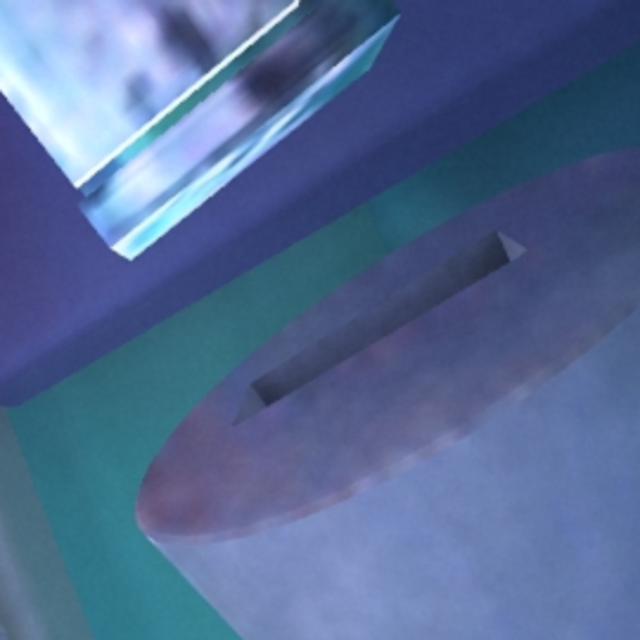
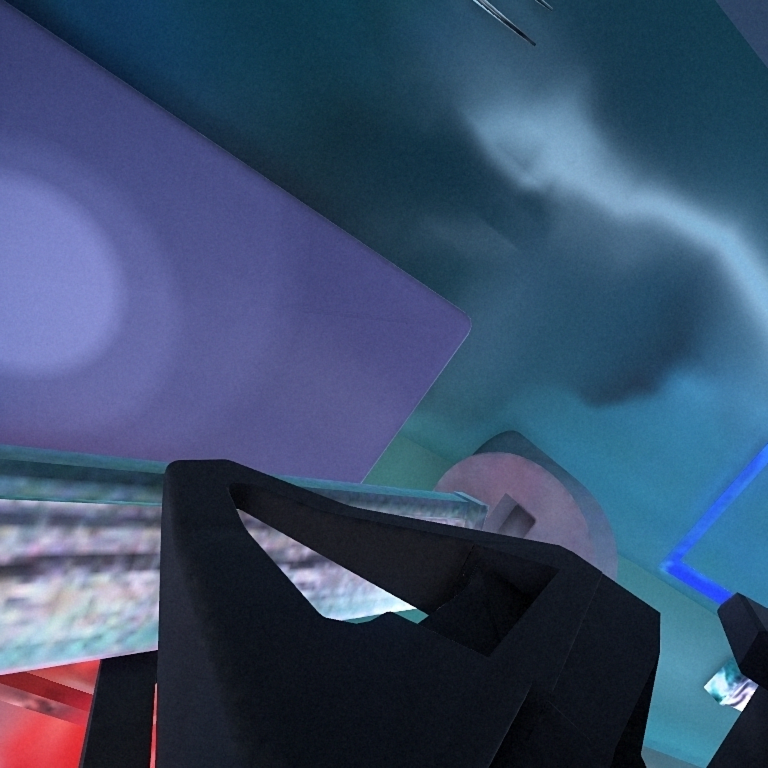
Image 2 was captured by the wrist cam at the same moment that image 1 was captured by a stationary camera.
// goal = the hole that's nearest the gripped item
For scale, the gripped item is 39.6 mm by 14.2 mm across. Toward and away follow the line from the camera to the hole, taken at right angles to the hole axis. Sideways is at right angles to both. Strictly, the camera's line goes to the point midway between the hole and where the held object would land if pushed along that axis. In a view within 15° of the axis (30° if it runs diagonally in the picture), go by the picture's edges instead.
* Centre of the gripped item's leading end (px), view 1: [249, 151]
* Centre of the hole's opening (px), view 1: [362, 330]
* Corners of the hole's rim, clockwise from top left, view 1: [250, 383], [496, 229], [529, 250], [230, 428]
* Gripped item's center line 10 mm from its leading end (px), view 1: [196, 70]
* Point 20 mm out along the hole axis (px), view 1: [280, 195]
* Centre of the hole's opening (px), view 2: [493, 543]
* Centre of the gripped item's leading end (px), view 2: [462, 548]
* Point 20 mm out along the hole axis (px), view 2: [469, 546]
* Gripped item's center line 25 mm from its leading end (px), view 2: [416, 549]
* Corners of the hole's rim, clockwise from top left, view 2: [505, 492], [537, 519], [481, 596], [455, 565]
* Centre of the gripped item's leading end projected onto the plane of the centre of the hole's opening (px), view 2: [494, 545]
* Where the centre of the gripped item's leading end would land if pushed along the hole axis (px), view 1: [360, 332]

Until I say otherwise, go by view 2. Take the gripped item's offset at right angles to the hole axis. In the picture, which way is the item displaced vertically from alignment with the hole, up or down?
Down

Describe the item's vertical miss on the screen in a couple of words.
Too far down

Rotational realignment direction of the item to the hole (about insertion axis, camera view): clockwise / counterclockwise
clockwise

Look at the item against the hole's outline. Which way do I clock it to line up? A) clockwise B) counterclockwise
A

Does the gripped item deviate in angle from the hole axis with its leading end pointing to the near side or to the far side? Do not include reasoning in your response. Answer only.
Near side

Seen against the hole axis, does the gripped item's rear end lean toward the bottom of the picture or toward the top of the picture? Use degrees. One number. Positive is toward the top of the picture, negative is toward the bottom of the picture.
2

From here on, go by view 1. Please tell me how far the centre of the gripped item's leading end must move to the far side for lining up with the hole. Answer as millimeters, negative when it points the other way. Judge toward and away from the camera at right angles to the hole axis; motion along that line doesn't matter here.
0.6
